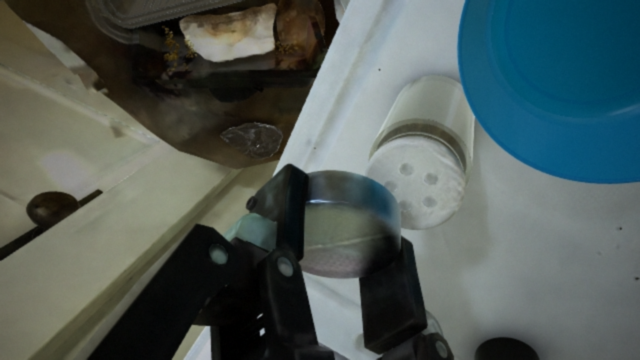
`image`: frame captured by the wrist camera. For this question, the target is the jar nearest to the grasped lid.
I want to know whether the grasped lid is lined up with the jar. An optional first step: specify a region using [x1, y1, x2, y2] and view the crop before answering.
[200, 0, 540, 340]
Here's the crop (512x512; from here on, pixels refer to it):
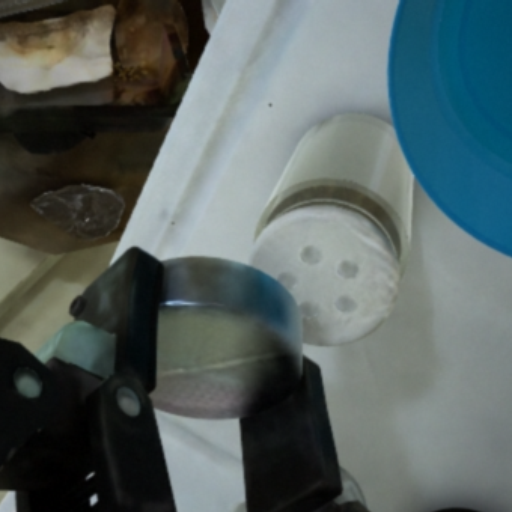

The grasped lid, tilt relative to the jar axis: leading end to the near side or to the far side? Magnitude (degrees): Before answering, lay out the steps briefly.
Leading end at (206, 319)
10 mm back along its center line: (202, 354)
If it were straight, that would be at (194, 342)
The difference has a component of 10.4 px to the far side
At about 3.6 px/mm, that's 10.4 / 3.6 = 2.9 mm
Its tail end leans asin(2.9 / 10) = 17° that way, so its leading end points to the near side
Final answer: Near side, 17°

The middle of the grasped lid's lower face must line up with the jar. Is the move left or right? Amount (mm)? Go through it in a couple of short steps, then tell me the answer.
Leading end at (206, 319), jar at (319, 284)
Gap along the axis ≈ 23.5 mm
Pushed straight on, it lands at (229, 275)
Its miss has a component of 86.5 px left
Scale that way ≈ 3.9 px/mm
Offset = 86.5 / 3.9 = 22.2 mm
Final answer: Right, 22.2 mm

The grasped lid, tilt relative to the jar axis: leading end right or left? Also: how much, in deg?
Left, 15°

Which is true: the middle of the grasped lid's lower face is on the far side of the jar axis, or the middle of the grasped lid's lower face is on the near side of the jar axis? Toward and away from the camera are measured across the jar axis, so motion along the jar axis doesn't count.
Far side

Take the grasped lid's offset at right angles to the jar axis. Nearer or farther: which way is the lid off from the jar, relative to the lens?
Farther
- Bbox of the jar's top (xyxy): [246, 213, 398, 348]
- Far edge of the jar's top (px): (293, 342)
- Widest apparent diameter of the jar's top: 154 px
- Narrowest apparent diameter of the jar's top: 133 px
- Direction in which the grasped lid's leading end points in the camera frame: [0.11, -0.74, 0.66]
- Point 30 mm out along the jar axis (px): (301, 346)
